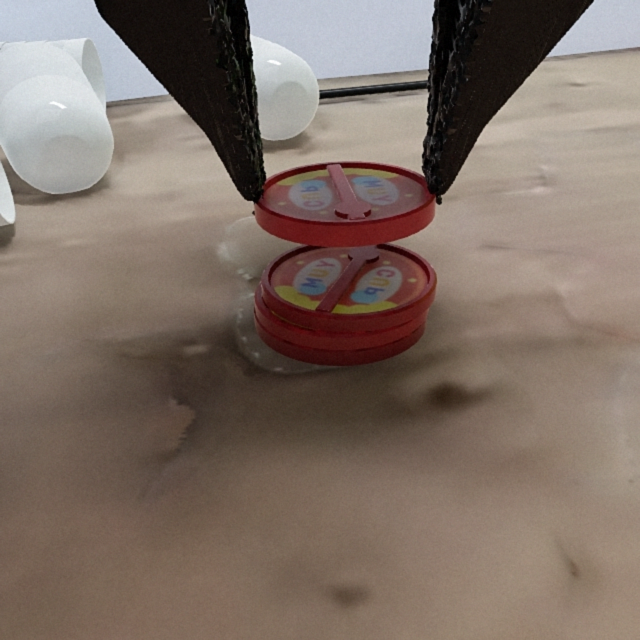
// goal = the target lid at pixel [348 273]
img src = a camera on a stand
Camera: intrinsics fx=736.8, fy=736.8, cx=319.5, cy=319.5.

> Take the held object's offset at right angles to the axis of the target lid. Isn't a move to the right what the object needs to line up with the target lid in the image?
Yes
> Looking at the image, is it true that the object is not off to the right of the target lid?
Yes
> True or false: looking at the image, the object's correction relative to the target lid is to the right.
True
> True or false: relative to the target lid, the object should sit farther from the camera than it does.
False
